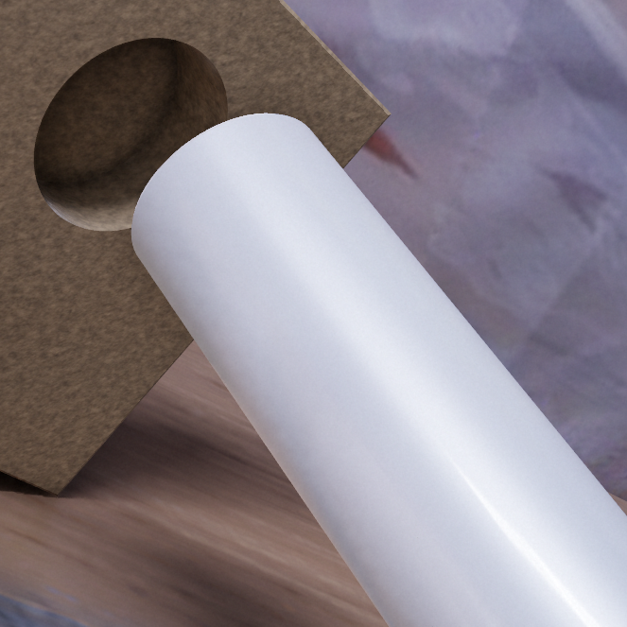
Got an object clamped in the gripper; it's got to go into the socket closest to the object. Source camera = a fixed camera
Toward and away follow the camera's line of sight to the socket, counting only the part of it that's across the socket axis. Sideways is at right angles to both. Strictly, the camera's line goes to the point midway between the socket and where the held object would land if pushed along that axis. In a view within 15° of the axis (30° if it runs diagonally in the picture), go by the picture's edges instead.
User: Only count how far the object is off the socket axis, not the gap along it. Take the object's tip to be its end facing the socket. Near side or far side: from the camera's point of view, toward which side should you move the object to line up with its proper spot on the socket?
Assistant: Near side
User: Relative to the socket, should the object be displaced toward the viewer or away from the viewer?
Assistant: Toward the viewer
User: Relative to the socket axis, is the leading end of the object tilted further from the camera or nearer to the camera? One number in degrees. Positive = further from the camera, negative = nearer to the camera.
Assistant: -9
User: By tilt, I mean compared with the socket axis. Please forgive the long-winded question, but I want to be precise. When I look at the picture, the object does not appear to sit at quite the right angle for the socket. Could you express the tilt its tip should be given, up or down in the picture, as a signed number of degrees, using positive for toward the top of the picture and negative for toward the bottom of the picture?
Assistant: -8°
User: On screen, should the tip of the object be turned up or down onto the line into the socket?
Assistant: down
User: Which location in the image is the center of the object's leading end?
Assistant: (223, 191)
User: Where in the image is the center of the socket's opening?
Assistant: (134, 137)
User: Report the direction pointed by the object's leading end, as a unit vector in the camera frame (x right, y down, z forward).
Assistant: [-0.55, -0.68, 0.50]
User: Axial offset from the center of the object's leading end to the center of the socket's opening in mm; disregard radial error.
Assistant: 21.1 mm
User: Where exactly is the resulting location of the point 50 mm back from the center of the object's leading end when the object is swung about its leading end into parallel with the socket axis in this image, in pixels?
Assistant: (374, 331)
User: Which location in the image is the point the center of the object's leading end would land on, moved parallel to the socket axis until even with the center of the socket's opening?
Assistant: (169, 141)
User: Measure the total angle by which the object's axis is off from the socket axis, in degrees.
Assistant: 12°
